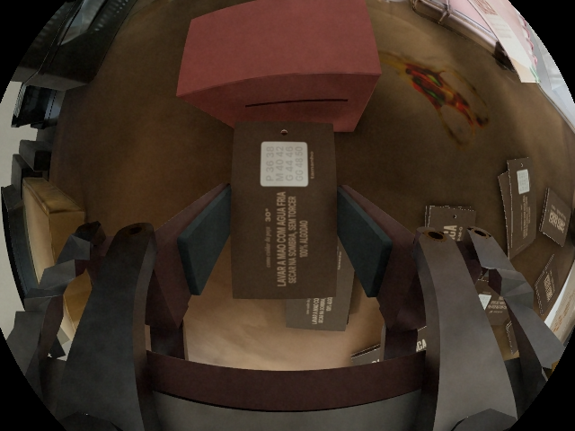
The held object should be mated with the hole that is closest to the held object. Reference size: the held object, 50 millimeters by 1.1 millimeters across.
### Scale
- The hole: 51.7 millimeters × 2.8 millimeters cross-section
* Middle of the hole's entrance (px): x=294, y=101
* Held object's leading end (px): x=284, y=121
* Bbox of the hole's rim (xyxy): [243, 99, 348, 107]
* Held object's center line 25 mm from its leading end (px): x=284, y=168
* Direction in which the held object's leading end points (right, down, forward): [0.00, -1.00, 0.04]
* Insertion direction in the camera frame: [-0.01, -0.99, -0.13]
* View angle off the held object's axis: 62°
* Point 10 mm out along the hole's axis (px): x=294, y=120
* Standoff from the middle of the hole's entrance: 9.0 mm
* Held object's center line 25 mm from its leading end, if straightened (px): x=284, y=170
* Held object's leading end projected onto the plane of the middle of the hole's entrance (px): x=284, y=105

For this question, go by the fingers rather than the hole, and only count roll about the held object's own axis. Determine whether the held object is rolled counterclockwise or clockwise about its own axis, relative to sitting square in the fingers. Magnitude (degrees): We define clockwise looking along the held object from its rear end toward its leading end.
2° clockwise

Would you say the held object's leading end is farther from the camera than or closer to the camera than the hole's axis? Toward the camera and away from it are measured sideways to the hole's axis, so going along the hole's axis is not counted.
Farther

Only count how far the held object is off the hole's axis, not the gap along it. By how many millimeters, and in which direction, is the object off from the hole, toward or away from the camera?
5.6 mm away from the camera

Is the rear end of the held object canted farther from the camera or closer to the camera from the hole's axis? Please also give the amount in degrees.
10° closer

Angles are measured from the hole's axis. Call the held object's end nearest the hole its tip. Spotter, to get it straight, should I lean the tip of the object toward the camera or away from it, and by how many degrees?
Toward the camera, 10°

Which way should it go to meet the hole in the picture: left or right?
Right

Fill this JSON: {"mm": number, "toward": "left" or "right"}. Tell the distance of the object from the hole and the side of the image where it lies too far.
{"mm": 5.1, "toward": "left"}

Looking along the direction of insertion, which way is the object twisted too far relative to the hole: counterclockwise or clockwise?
clockwise

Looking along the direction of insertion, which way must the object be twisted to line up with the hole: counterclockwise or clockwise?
counterclockwise
